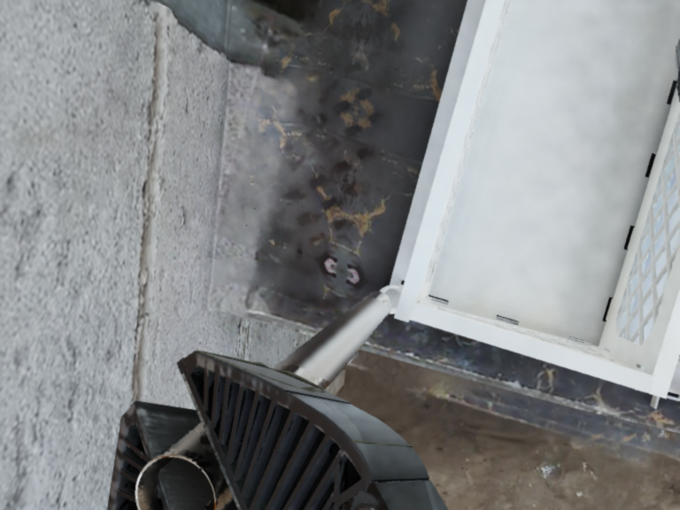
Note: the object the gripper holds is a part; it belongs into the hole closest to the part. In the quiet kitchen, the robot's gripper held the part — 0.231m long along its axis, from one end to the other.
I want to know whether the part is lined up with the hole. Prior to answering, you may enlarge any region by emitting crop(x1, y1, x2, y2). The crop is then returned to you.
crop(340, 260, 440, 360)
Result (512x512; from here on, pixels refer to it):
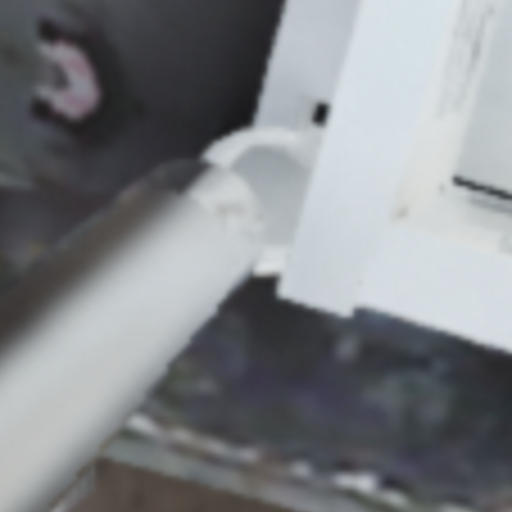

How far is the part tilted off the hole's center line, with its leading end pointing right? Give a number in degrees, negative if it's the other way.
2

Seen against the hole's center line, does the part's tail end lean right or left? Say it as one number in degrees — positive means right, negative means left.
-2

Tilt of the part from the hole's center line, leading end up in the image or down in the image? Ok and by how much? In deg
up, 5 degrees

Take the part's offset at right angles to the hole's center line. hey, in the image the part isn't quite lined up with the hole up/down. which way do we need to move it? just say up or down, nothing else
down

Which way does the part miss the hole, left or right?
right

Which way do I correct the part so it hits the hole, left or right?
left
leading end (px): x=192, y=230
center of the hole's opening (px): x=259, y=201
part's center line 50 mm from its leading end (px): x=108, y=310
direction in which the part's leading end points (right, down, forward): [0.21, -0.06, 0.98]

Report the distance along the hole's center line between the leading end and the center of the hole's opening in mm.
Can't tell exactly from nearly end-on: roughly 97 to 141 mm. A side view would settle it.
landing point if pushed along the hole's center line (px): x=278, y=188
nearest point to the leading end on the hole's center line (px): x=167, y=249
